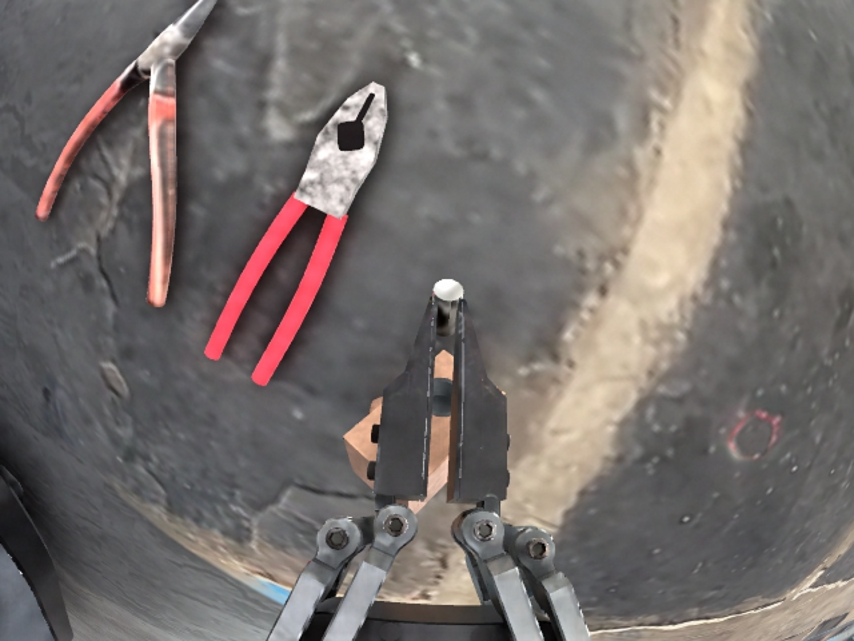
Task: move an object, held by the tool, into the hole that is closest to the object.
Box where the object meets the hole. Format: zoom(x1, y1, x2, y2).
zoom(280, 230, 510, 460)
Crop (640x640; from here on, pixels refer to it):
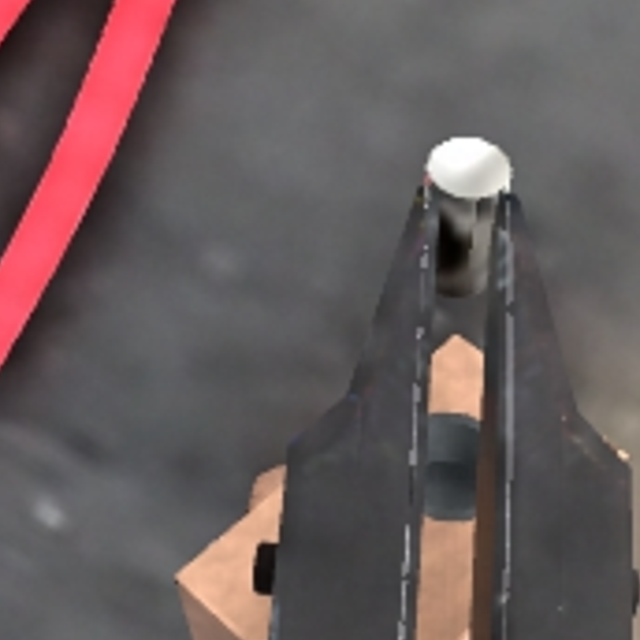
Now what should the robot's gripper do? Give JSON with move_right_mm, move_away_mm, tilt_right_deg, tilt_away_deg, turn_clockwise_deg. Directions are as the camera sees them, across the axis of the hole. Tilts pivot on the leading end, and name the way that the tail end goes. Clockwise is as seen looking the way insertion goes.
{"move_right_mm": 2.5, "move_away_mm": -6.9, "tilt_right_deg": -1, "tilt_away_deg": 4, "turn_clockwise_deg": 0}
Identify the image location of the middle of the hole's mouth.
[451, 465]
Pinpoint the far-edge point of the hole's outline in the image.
[456, 421]
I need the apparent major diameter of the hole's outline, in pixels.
106
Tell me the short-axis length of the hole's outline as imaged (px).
88
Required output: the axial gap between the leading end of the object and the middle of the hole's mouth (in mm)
33.1
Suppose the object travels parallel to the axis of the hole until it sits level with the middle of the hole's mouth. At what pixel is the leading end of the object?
[438, 423]
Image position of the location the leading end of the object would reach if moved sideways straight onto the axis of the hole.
[471, 314]
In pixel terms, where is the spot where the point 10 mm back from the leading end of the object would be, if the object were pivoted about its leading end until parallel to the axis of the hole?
[462, 209]
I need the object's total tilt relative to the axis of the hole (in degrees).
4
